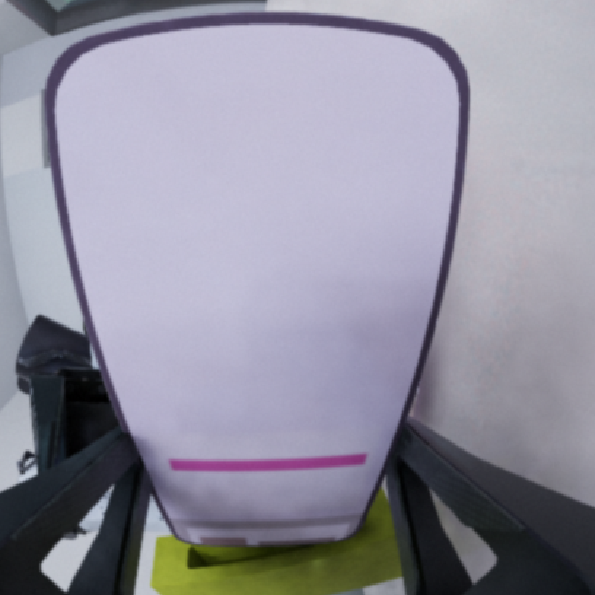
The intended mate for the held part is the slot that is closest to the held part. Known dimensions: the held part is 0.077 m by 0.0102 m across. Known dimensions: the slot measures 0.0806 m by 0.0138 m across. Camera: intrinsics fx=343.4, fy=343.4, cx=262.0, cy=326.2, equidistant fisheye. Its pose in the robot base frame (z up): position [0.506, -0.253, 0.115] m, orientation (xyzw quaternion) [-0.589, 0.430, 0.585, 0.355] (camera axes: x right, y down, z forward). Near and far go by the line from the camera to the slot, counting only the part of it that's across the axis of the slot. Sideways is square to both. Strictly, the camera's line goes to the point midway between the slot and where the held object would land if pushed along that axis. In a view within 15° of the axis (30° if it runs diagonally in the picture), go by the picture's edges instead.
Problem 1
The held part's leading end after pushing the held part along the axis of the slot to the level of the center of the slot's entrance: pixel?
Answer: (271, 546)

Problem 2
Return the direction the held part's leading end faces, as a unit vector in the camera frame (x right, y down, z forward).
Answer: [0.02, 0.86, 0.52]

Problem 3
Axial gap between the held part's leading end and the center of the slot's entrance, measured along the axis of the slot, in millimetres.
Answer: 8.2 mm

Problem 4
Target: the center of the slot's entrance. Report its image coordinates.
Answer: (270, 543)

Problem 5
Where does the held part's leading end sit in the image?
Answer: (266, 537)

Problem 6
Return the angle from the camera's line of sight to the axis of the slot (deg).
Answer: 33 degrees

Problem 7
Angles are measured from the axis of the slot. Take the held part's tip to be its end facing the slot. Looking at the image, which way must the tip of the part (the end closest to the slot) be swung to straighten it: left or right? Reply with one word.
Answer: right

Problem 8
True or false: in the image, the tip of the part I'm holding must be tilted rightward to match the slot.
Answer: True

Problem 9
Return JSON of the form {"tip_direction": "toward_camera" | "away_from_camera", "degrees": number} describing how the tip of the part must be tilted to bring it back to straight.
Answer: {"tip_direction": "toward_camera", "degrees": 13}

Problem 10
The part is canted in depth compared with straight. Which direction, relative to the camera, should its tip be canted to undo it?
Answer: Toward the camera

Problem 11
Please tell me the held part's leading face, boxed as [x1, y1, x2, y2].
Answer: [187, 523, 345, 545]

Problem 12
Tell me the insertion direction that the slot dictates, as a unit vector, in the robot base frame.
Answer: [-0.98, 0.00, -0.21]

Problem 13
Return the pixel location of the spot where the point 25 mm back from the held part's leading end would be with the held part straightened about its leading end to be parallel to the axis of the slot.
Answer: (249, 506)

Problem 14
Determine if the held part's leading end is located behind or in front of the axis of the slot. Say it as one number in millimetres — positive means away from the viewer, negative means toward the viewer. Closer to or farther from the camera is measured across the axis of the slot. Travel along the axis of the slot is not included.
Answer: -1.7

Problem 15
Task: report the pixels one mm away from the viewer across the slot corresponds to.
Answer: 1.8

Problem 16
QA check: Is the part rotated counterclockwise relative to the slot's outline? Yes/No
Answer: No

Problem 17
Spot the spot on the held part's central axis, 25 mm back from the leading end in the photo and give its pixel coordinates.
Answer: (265, 512)

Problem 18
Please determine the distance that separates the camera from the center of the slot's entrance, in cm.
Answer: 16.4 cm

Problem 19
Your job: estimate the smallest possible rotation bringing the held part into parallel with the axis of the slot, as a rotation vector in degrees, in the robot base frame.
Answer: [-2, -14, 8]

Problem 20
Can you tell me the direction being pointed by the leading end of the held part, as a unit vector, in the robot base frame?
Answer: [-0.99, 0.15, 0.02]
